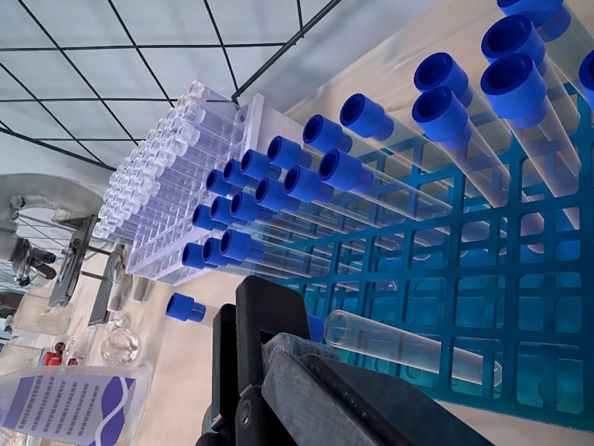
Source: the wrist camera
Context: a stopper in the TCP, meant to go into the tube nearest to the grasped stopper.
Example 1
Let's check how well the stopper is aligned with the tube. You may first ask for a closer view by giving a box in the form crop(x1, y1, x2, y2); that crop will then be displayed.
crop(280, 280, 380, 380)
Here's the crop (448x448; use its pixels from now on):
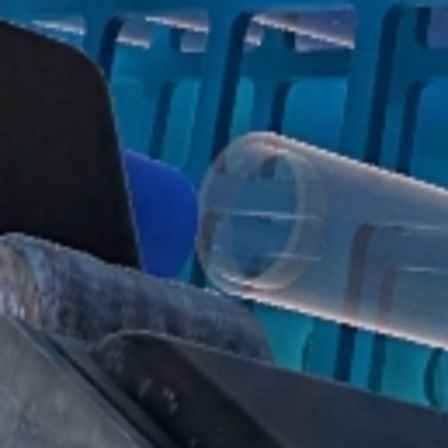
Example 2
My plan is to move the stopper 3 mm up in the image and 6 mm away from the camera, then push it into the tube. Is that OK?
Not yet. That move goes the wrong way. Tilt the stopper's rear end 4° down in the image and 10° towards the camera, pivoting on its leading end. Move the stopper 3 mm up in the image and 6 mm towards the camera. Then guide it straight in.
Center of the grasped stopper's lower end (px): (165, 237)
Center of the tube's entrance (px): (249, 211)
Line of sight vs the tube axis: 48°
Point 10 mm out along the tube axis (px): (145, 182)
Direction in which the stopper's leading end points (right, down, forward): [0.84, 0.40, 0.37]
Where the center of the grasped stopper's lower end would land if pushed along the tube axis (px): (181, 241)
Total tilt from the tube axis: 11°
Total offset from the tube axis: 7 mm
